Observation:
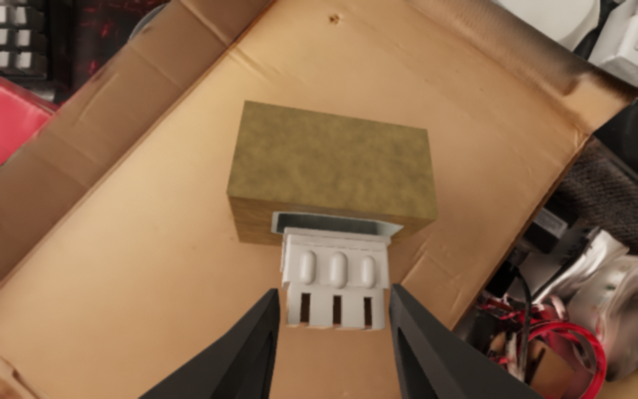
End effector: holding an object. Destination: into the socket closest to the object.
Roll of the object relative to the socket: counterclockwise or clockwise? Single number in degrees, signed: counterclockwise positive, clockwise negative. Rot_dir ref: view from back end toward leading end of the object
1
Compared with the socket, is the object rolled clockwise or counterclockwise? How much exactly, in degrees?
Counterclockwise, 1°
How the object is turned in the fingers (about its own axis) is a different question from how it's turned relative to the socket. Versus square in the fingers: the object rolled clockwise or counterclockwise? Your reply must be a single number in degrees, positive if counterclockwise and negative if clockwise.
-12
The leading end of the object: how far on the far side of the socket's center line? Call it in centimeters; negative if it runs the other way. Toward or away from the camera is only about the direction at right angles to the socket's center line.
1.17
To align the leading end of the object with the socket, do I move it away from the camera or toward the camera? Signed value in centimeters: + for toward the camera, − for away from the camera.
1.17
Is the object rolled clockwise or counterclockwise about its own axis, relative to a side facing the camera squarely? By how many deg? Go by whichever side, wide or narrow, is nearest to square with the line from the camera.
Clockwise, 11°
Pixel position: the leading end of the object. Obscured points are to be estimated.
(334, 239)
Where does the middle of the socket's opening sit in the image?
(333, 229)
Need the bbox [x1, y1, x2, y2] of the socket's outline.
[275, 211, 400, 243]
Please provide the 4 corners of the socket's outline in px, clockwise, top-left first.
(279, 211), (400, 224), (376, 243), (275, 233)
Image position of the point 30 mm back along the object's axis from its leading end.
(332, 315)
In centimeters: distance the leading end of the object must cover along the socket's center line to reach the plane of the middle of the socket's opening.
0.06 cm
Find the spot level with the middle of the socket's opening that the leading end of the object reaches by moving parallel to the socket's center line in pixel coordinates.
(334, 238)
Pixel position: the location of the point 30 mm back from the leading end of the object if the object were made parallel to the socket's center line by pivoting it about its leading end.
(332, 315)
